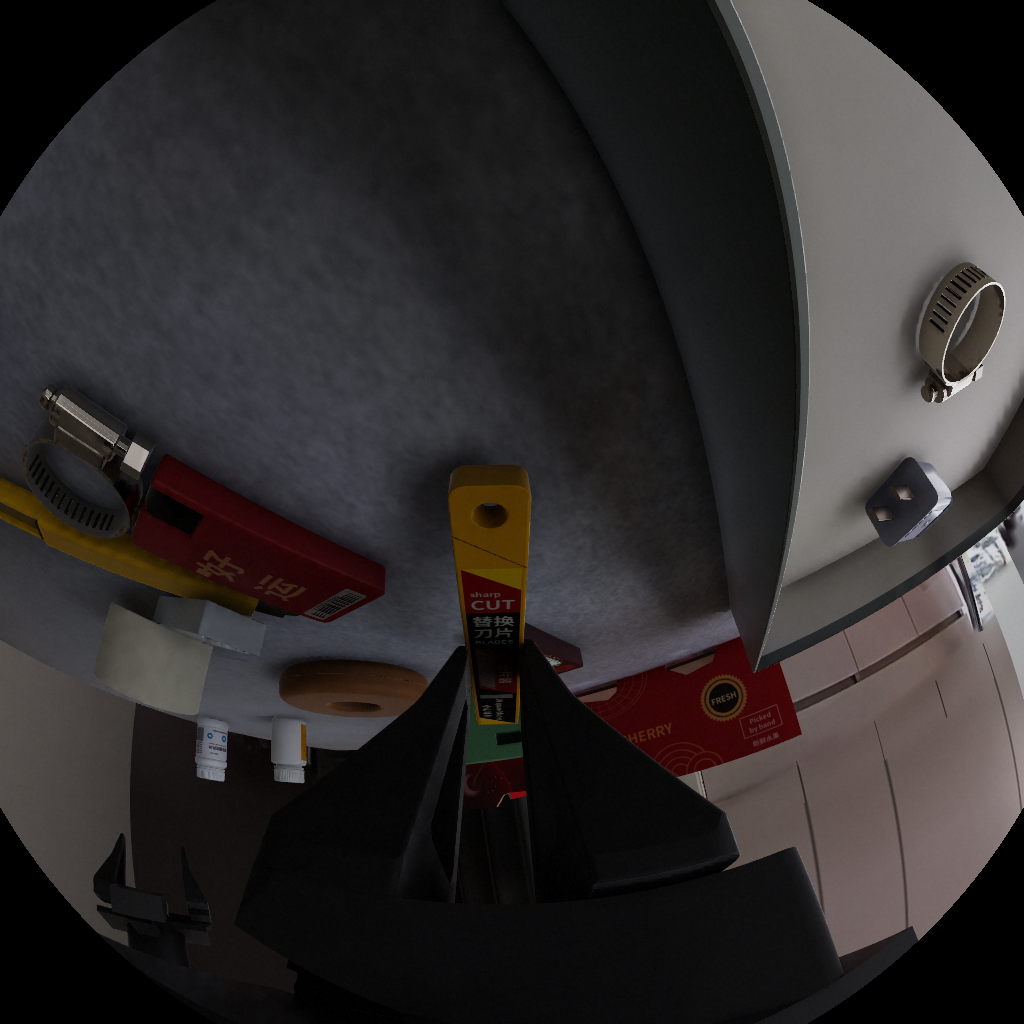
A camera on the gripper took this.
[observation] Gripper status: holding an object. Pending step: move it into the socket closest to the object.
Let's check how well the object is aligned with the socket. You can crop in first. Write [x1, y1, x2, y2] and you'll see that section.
[410, 600, 560, 750]
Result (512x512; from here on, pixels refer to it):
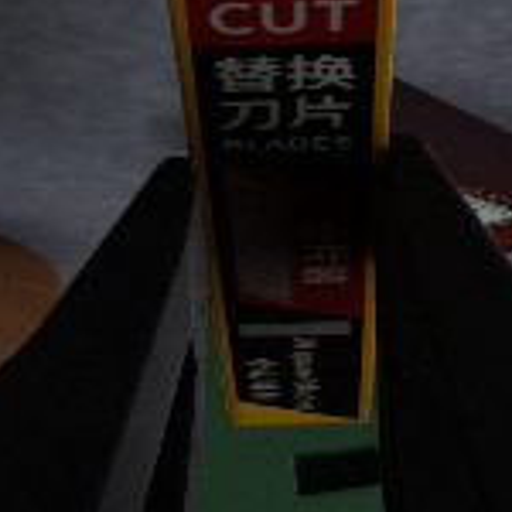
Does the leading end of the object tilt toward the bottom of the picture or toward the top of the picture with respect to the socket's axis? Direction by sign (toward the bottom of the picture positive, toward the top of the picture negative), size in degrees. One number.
15
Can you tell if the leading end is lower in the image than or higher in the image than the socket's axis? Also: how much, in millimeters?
1 mm lower
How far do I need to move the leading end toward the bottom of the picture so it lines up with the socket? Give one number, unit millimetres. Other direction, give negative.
-1
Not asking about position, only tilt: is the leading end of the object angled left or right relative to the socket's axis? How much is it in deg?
2° left
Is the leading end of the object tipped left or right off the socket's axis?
left
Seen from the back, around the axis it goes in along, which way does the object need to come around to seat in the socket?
Counterclockwise
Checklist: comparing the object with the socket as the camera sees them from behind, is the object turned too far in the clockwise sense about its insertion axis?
Yes
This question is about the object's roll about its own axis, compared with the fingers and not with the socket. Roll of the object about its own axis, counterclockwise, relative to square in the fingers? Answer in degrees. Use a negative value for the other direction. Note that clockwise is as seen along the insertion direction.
2
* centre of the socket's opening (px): (336, 469)
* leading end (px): (299, 396)
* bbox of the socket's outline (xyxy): [289, 442, 383, 496]
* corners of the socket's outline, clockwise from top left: (289, 454), (376, 442), (383, 483), (296, 496)
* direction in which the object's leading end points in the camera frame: [-0.01, 0.79, 0.62]
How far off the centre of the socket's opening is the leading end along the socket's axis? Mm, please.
Unclear from nearly end-on: about 98 to 126 mm. A side view would help.
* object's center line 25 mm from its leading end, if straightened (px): (282, 361)
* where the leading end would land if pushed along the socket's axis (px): (336, 473)
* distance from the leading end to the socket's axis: 1 mm
